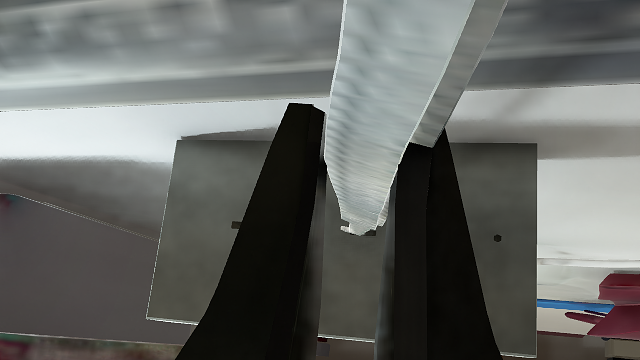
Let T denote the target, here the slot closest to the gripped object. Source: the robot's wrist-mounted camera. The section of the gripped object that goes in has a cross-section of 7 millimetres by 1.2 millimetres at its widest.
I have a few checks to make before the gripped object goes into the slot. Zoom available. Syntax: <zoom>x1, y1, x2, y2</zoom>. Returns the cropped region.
<zoom>290, 170, 390, 270</zoom>
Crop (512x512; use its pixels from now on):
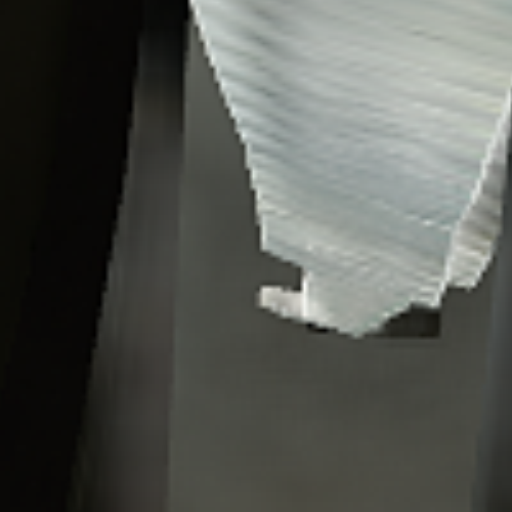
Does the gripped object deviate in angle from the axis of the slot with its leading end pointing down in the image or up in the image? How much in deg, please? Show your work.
Leading end at (314, 314)
50 mm back along its center line: (333, 204)
If it were straight, that would be at (90, 86)
The difference has a component of 125.2 px down in the image
At about 22.03 px/mm, that's 125.2 / 22.03 = 5.7 mm
Its rear end leans asin(5.7 / 50) = 7° that way, so its leading end points up in the image
Answer: Up, 7°
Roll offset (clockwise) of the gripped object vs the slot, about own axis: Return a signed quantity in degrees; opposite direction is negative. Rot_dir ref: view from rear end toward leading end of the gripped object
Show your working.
Across its leading end, its midline runs from (267, 300) to (361, 329)
Matched to the slot, that would run from (265, 310) to (363, 319)
So it's rolled about 12° clockwise
Answer: 12
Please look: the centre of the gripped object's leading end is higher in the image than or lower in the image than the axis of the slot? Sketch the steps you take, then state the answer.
Leading end at (314, 314), slot at (374, 314)
Gap along the axis ≈ 6.3 mm
Pushed straight in, it lands at (334, 335)
Its miss has a component of 18.8 px down in the image
Scale that way ≈ 16.04 px/mm
Offset = 18.8 / 16.04 = 1.2 mm
Answer: Lower
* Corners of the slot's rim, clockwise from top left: (309, 291), (443, 298), (440, 338), (306, 331)
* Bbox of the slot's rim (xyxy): [306, 291, 443, 338]
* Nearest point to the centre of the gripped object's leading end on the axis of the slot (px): (355, 293)
